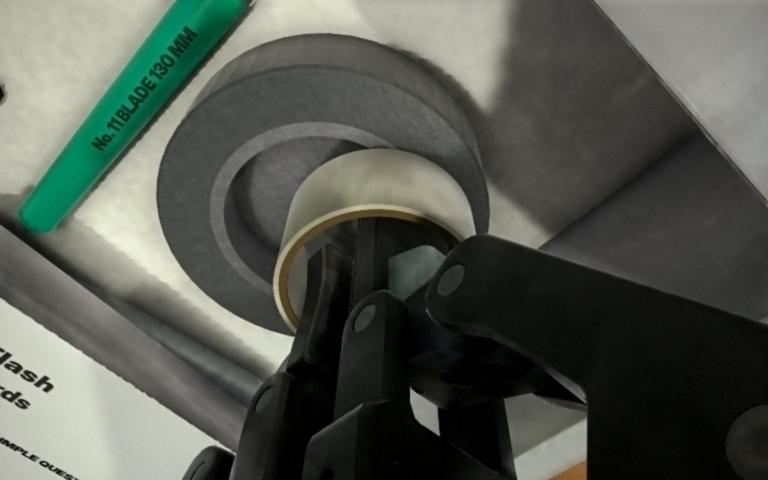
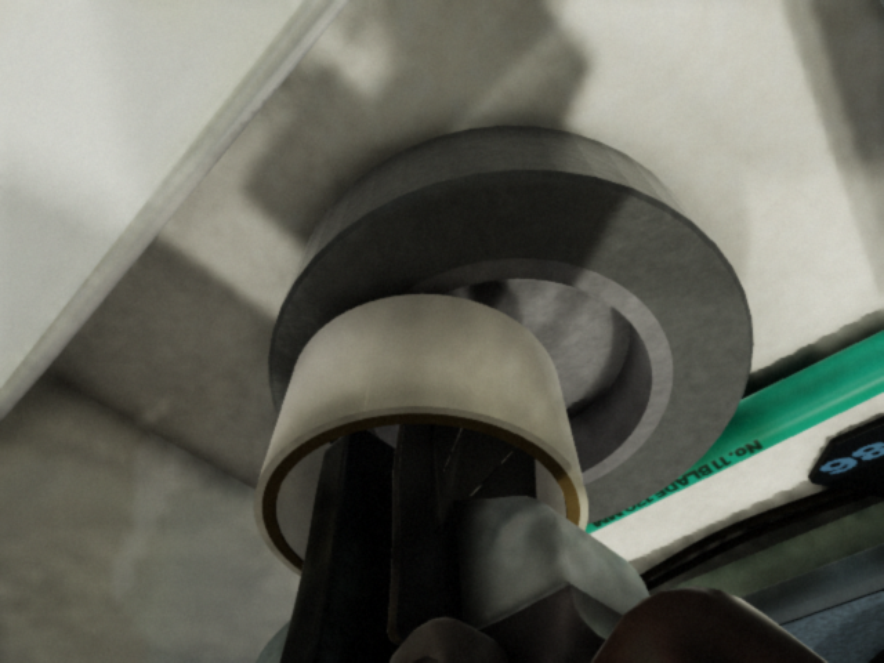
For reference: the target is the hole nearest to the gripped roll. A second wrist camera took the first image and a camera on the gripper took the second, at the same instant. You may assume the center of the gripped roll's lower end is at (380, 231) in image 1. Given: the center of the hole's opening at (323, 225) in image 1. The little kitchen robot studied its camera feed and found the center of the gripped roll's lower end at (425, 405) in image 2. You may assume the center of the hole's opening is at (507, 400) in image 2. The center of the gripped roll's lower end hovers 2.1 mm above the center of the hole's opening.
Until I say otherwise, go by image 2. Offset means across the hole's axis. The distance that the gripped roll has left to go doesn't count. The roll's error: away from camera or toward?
Toward the camera.
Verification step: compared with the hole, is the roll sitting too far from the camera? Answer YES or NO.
NO
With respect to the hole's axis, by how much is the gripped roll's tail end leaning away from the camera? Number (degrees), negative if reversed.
1
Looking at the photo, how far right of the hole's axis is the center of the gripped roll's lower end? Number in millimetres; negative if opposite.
-14
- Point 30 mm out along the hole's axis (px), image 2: (529, 560)
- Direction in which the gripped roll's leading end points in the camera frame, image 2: [0.00, -0.60, 0.80]
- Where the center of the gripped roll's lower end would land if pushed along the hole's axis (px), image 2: (425, 397)
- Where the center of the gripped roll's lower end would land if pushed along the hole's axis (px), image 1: (380, 226)
